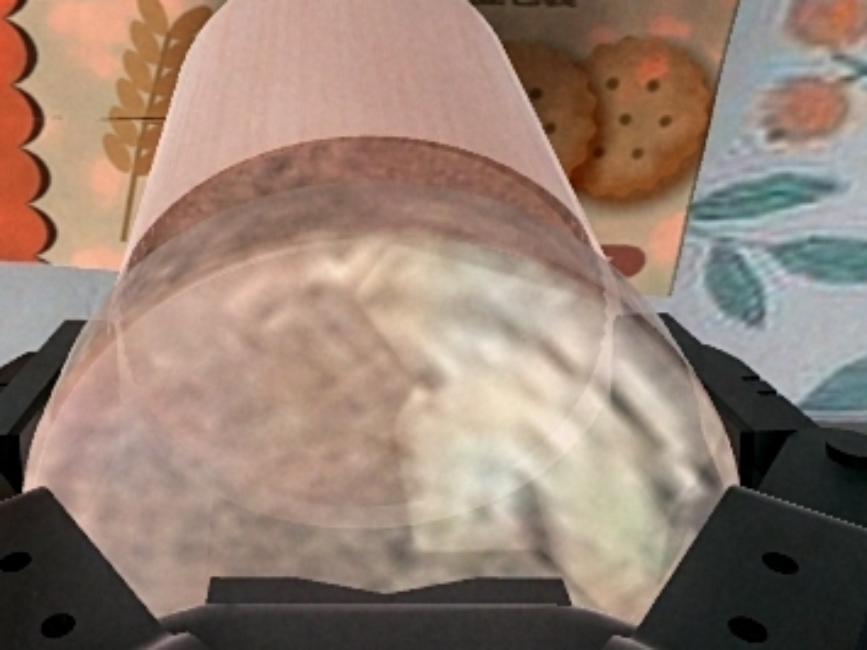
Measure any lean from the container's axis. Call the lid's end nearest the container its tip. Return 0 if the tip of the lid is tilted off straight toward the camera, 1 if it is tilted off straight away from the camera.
1

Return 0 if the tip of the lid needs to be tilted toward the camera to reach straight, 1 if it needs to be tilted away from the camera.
0

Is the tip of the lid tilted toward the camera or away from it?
away

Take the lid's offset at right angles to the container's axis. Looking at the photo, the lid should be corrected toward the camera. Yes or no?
No

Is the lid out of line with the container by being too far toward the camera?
Yes
